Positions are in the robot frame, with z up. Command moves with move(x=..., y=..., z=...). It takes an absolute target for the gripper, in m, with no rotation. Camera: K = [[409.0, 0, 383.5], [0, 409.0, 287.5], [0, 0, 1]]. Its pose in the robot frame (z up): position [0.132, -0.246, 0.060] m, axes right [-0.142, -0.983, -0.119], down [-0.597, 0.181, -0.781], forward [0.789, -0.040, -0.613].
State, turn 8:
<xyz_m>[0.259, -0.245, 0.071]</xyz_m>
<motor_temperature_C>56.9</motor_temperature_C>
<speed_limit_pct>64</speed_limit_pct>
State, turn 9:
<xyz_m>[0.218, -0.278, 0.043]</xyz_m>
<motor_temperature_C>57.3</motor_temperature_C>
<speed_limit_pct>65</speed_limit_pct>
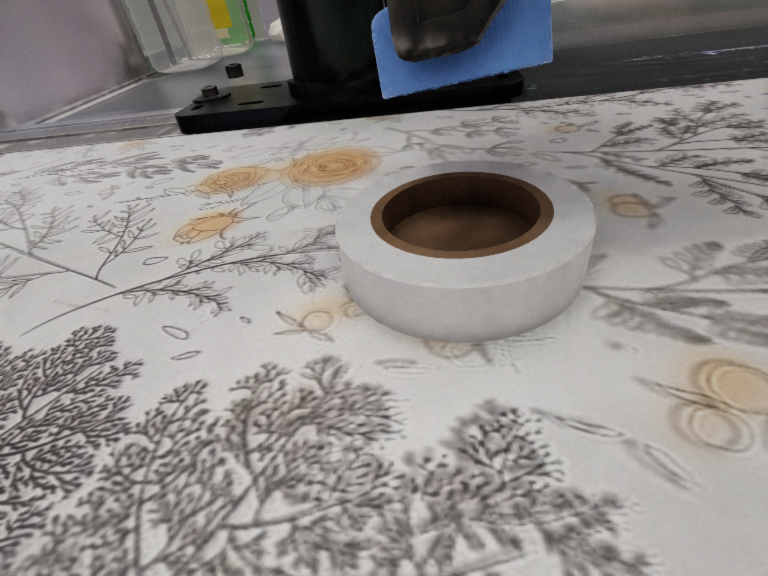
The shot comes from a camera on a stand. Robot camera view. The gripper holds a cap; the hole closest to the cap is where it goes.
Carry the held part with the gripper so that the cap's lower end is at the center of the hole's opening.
move(x=0.216, y=-0.276, z=0.017)

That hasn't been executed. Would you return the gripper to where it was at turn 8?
move(x=0.259, y=-0.245, z=0.071)
